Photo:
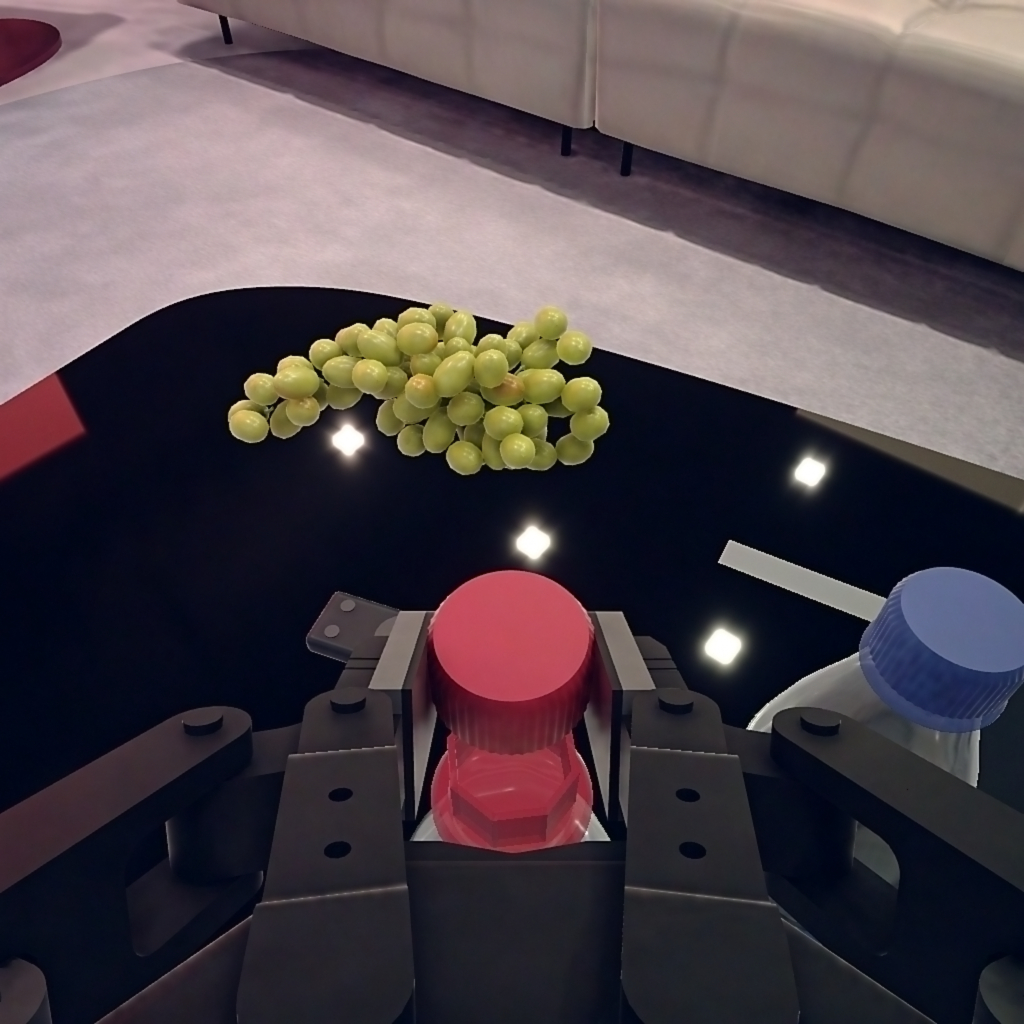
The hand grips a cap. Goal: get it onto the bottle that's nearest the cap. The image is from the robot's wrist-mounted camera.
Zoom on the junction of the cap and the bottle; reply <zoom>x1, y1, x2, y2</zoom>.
<zoom>310, 570, 640, 900</zoom>
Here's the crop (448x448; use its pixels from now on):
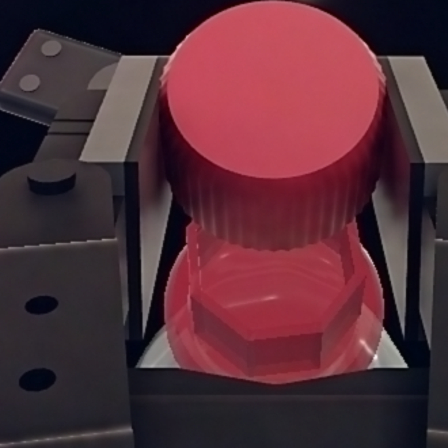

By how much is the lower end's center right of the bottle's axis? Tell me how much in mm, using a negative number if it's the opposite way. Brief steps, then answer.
Lower end at (272, 148), bottle at (274, 251)
Gap along the axis ≈ 5.4 mm
Pushed straight on, it lands at (272, 168)
Its miss has a component of 2.4 px left
Scale that way ≈ 7.22 px/mm
Offset = 2.4 / 7.22 = 0.3 mm
Final answer: -0.3

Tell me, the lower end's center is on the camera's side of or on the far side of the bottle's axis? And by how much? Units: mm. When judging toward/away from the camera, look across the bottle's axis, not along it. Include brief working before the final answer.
Lower end at (272, 148), bottle at (274, 251)
Gap along the axis ≈ 5.4 mm
Pushed straight on, it lands at (272, 168)
Its miss has a component of 82.3 px away from the camera
Scale that way ≈ 6.57 px/mm
Offset = 82.3 / 6.57 = 12.5 mm
Final answer: Far side, 12.5 mm

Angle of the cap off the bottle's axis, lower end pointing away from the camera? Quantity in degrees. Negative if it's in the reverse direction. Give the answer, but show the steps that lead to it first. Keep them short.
Lower end at (272, 148)
10 mm back along its center line: (272, 109)
If it were straight, that would be at (273, 108)
The difference has a component of 0.8 px towards the camera
At about 6.42 px/mm, that's 0.8 / 6.42 = 0.1 mm
Its top leans asin(0.1 / 10) = 1° that way, so its lower end points away from the camera
Final answer: 1
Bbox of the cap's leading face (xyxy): [163, 58, 382, 251]
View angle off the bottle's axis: 26°
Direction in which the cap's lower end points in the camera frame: [0.00, 0.67, 0.74]
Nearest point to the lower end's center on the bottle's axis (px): (274, 232)
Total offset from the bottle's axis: 12.5 mm
